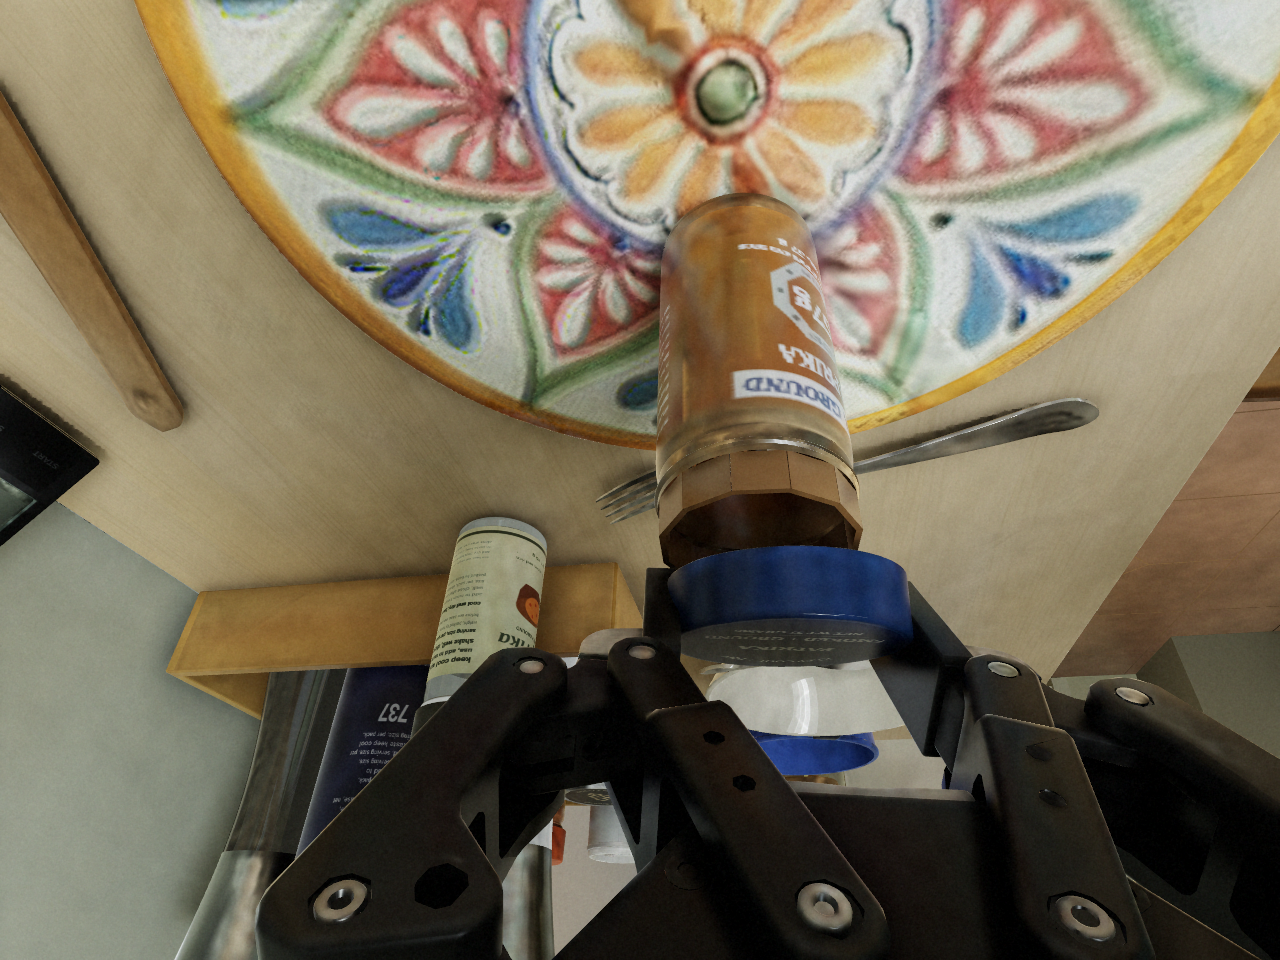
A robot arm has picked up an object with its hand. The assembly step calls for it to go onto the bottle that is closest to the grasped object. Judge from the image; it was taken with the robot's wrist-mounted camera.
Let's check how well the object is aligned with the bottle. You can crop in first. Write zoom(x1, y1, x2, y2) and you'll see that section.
zoom(520, 330, 1020, 830)
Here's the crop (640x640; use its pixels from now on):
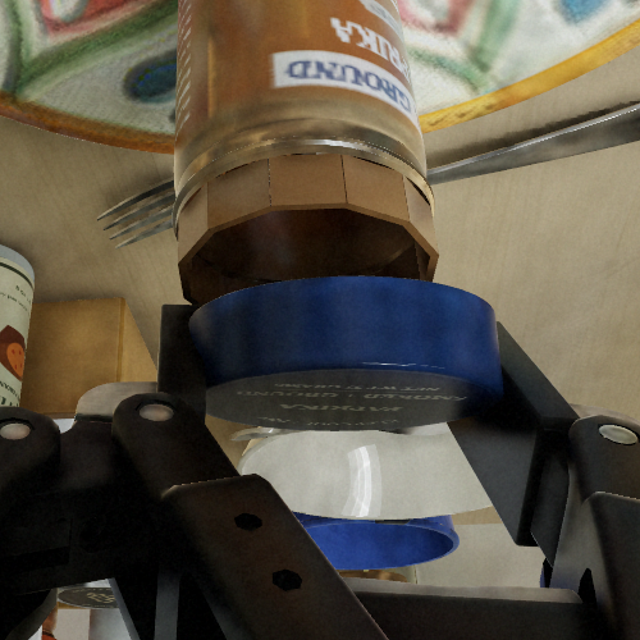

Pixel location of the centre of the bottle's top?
[305, 279]

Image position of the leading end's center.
[337, 325]

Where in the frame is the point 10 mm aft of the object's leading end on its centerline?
[341, 383]

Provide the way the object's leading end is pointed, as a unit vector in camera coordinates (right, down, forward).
[0.03, -0.91, 0.42]

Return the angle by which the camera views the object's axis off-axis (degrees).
74 degrees

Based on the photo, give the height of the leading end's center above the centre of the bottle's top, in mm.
7.2 mm

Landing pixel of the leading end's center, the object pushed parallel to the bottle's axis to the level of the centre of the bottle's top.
[333, 288]

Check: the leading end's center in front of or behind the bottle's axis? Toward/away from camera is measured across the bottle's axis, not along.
Behind

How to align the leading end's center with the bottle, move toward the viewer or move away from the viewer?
Toward

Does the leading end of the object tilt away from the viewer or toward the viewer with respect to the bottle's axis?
Toward

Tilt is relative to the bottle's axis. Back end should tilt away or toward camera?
toward

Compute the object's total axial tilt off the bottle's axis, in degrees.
11 degrees
